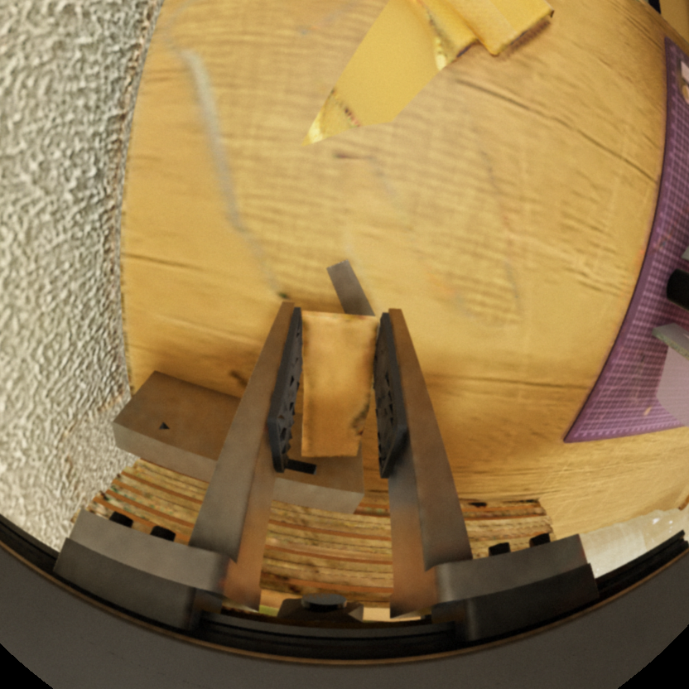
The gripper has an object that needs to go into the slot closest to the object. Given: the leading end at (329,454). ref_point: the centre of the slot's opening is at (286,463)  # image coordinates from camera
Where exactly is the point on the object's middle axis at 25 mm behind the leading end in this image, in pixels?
(332,421)
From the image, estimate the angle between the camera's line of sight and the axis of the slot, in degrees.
40
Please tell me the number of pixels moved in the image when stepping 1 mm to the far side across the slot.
1.6
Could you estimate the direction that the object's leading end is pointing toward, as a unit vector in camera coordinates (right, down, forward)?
[-0.07, 0.86, 0.50]
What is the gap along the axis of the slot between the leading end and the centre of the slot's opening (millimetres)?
12.4
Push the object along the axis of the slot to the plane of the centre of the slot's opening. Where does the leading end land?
(322,471)
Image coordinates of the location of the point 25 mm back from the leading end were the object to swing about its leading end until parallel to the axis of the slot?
(344,415)
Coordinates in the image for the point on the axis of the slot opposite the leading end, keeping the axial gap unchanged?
(291,446)
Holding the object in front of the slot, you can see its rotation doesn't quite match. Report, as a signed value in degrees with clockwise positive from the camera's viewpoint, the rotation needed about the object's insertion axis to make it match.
+7 degrees
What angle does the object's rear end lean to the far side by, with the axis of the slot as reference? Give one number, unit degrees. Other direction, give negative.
-11
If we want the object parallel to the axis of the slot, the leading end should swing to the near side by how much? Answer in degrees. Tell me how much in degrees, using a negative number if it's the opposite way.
11
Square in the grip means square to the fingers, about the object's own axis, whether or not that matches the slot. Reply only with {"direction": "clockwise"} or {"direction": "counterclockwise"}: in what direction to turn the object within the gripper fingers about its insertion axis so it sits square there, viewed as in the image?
{"direction": "clockwise"}
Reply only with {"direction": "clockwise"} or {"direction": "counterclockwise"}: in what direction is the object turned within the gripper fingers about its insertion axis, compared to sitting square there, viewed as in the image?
{"direction": "counterclockwise"}
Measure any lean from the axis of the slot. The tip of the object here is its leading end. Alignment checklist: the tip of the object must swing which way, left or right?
left
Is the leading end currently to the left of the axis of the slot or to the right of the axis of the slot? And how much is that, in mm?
17.0 mm right
